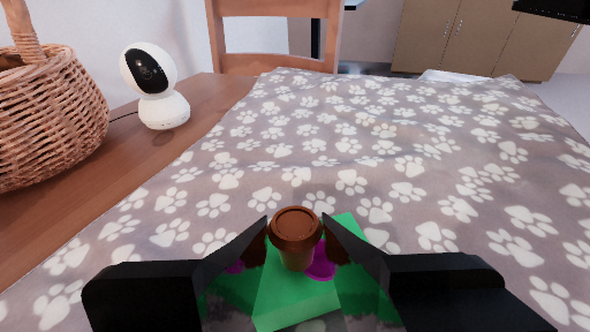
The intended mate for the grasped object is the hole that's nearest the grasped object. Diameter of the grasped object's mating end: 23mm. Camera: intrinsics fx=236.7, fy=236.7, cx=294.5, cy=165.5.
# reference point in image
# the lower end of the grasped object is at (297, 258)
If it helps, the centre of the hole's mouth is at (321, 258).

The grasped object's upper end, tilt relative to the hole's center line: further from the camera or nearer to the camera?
further

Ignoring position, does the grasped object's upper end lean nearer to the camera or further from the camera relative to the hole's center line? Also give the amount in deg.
further, 6°

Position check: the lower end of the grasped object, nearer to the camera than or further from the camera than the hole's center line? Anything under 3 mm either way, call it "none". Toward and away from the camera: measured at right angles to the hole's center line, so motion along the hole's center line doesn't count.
none

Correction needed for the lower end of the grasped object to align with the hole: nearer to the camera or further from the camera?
further

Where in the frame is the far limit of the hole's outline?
(320, 241)

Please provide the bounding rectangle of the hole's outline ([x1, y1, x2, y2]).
[301, 241, 341, 277]

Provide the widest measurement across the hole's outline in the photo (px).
40 px

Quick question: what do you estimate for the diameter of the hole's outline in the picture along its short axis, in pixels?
36 px

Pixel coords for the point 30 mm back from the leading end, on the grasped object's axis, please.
(294, 224)

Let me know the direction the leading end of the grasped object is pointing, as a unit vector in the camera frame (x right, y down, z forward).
[0.05, 0.84, 0.55]

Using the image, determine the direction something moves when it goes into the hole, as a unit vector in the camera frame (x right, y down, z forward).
[0.04, 0.78, 0.63]

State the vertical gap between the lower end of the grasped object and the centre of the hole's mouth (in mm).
2.5 mm

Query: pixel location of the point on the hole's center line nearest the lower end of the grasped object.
(321, 256)

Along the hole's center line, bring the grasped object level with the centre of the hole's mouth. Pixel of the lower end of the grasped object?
(297, 260)
